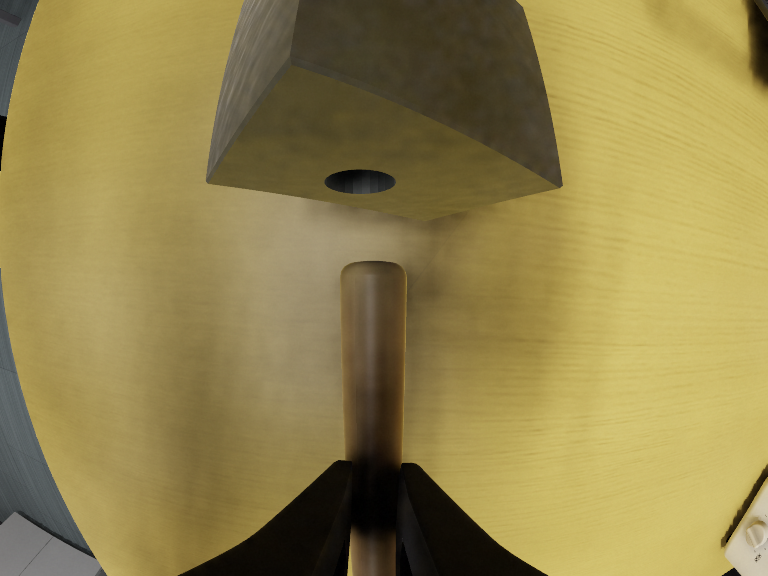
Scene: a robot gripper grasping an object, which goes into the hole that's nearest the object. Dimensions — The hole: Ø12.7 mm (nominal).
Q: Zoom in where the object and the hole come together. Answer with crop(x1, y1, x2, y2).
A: crop(60, 90, 510, 540)
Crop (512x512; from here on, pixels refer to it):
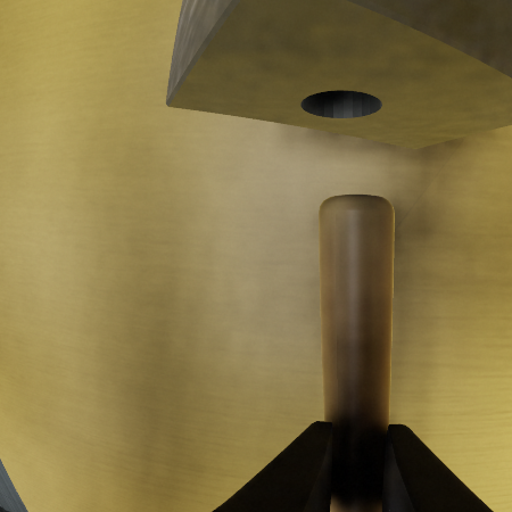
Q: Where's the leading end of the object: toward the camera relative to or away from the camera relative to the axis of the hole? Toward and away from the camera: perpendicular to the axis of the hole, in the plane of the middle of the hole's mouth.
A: Away
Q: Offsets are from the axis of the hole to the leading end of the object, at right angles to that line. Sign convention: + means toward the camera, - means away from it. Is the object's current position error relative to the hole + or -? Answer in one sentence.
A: The error is -.
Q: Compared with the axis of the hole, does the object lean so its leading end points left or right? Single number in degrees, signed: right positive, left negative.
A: 1
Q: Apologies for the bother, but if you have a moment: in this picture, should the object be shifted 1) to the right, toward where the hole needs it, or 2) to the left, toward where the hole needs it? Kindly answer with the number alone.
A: 2
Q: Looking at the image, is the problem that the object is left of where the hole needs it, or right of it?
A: It's right of it.
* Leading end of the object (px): (356, 197)
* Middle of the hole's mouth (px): (341, 105)
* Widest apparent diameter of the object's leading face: 73 px
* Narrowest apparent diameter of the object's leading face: 10 px
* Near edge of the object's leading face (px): (357, 192)
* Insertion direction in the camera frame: [-0.01, -1.00, 0.06]
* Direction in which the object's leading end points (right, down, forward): [0.00, -1.00, 0.06]
